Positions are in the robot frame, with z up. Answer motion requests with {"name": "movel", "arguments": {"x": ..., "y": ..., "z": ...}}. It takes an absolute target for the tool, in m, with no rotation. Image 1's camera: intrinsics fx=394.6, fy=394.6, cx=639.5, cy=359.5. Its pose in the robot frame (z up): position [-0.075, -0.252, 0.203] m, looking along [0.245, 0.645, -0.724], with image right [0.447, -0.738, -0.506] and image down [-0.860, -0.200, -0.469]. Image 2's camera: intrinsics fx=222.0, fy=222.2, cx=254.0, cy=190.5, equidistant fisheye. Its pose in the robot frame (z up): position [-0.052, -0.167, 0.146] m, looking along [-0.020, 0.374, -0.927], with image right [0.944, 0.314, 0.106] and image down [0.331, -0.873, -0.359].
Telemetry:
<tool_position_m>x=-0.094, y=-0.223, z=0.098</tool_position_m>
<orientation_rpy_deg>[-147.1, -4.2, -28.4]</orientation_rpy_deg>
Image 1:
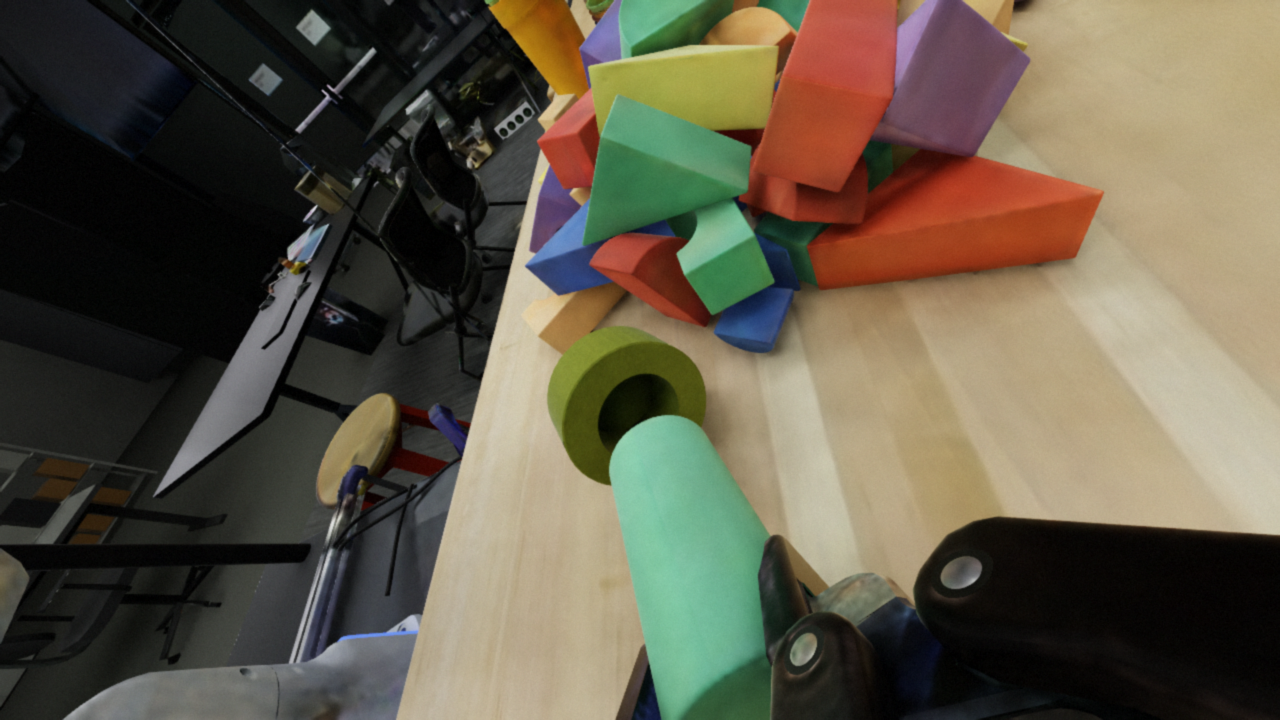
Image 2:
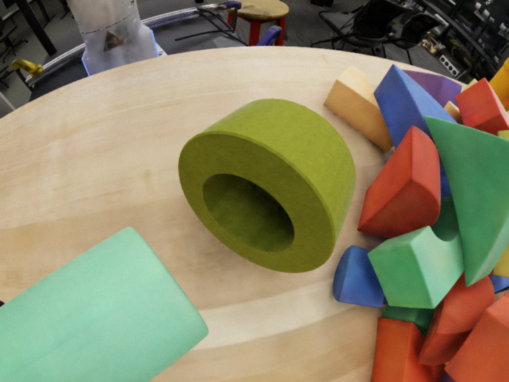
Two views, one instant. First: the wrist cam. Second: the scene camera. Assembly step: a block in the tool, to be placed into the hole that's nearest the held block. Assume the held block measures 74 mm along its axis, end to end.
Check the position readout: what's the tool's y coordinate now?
-0.223 m
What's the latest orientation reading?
[-147.1, -4.2, -28.4]
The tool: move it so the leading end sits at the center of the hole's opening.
{"name": "movel", "arguments": {"x": -0.080, "y": -0.193, "z": 0.080}}
